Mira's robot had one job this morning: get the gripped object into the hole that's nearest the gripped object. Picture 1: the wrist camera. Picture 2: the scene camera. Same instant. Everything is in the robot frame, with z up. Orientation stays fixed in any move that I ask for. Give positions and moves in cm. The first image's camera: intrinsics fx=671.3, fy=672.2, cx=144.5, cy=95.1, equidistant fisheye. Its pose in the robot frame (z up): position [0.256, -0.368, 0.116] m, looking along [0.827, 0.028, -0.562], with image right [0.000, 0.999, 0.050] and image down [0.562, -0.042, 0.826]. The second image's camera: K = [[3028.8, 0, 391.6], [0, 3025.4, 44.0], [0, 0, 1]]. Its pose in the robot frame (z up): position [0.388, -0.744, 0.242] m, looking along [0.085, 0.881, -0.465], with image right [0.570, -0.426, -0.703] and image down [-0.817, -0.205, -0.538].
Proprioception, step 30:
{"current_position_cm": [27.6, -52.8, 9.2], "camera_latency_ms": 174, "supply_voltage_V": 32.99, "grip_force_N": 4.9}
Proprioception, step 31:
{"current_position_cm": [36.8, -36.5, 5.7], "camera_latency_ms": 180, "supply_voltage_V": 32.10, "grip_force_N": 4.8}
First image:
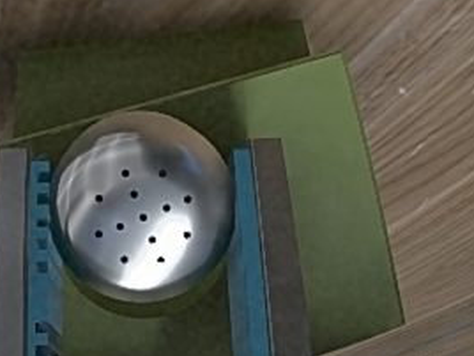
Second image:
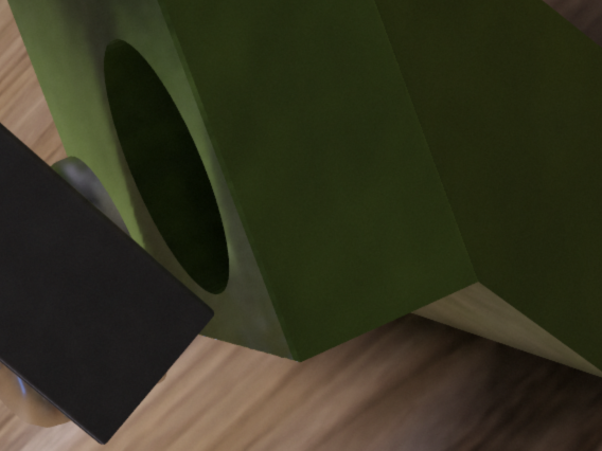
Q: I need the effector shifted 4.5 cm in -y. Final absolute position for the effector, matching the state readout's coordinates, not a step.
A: [36.8, -41.0, 5.7]

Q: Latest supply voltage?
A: 32.10 V
